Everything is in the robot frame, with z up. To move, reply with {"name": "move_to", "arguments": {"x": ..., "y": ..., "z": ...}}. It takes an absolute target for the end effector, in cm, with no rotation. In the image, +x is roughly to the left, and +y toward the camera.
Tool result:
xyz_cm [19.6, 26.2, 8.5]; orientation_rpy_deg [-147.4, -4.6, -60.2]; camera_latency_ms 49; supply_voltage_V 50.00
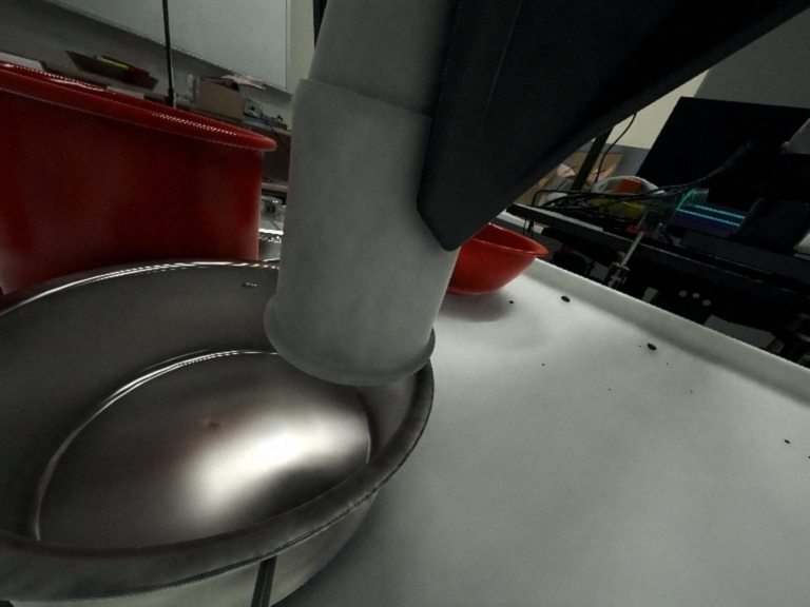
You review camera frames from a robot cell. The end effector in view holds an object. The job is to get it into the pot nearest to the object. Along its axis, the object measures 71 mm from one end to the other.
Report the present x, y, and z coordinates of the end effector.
[19.6, 26.2, 8.5]

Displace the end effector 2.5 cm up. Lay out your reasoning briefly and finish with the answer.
Now at [19.6, 26.2, 8.5]
Move by [0.0, 0.0, 2.5]
x: 19.6 + 0.0 = 19.6
y: 26.2 + 0.0 = 26.2
z: 8.5 + 2.5 = 11.0
So: {"name": "move_to", "arguments": {"x": 19.6, "y": 26.2, "z": 11.0}}

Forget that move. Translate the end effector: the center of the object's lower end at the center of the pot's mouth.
{"name": "move_to", "arguments": {"x": 22.2, "y": 26.7, "z": 8.0}}
